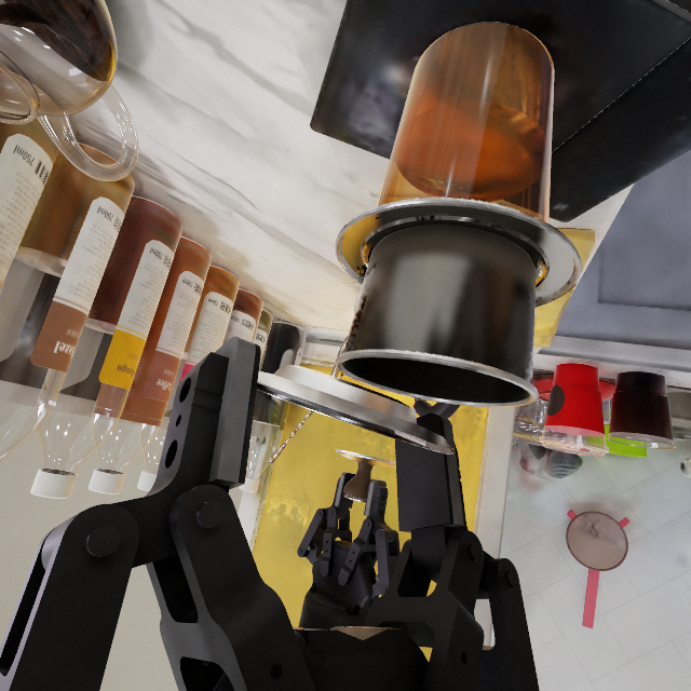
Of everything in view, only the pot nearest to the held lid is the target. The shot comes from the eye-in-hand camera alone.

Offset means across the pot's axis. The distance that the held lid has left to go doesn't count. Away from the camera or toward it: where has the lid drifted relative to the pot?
Toward it
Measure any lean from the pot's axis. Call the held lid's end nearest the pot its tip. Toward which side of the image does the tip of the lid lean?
Right
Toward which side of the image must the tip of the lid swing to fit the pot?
Left
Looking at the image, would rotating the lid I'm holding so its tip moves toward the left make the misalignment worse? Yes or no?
No
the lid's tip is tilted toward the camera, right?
yes
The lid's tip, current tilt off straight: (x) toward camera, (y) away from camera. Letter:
x
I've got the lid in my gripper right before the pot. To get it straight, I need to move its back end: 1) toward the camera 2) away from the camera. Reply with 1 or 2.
1
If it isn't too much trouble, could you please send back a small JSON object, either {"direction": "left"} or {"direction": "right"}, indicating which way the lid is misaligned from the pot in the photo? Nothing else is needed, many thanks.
{"direction": "left"}
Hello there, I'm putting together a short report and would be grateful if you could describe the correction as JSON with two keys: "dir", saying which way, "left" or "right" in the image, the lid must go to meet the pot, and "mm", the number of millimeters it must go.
{"dir": "right", "mm": 27}
